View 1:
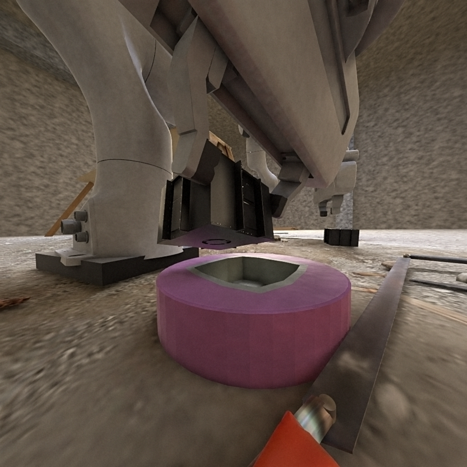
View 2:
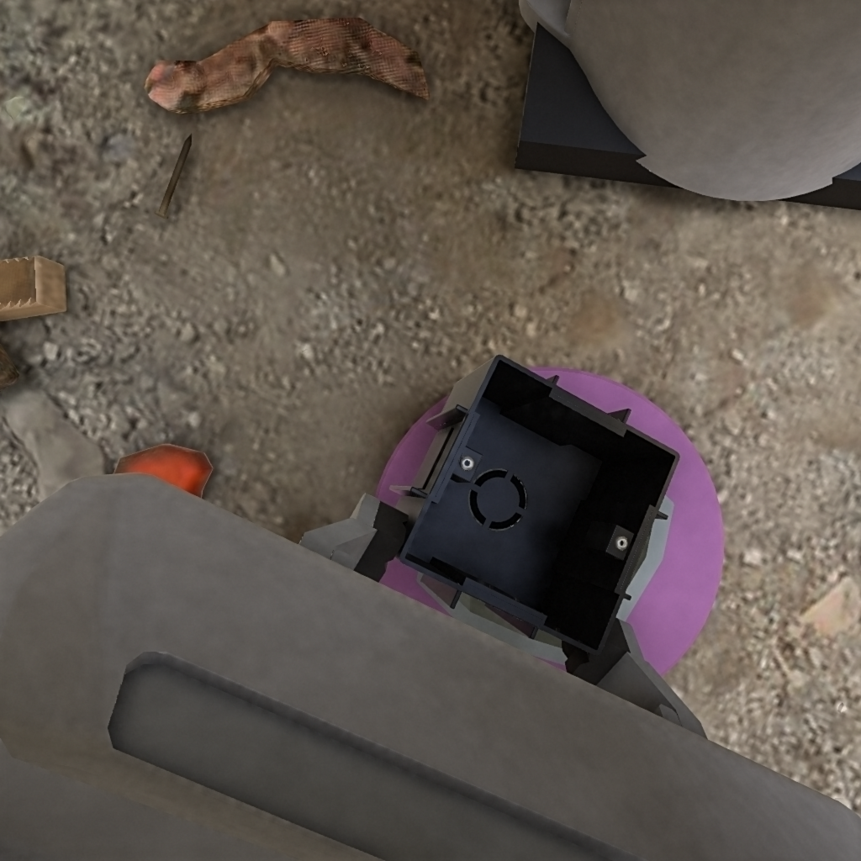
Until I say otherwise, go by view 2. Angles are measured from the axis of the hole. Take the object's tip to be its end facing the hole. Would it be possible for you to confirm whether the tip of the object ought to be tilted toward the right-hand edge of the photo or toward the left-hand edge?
It ought to be tilted toward the right-hand edge.
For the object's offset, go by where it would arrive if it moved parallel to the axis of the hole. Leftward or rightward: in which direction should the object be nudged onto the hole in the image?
Rightward
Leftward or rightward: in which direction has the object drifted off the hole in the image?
Leftward
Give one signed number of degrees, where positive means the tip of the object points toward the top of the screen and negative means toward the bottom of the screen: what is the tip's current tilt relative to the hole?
-6
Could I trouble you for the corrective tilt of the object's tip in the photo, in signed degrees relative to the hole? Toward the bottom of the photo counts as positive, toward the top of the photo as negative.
-6°
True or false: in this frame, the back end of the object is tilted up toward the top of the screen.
True
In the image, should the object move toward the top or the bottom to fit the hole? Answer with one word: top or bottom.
bottom
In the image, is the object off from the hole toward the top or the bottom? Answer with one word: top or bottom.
top
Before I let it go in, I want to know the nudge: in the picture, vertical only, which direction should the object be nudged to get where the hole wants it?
Down
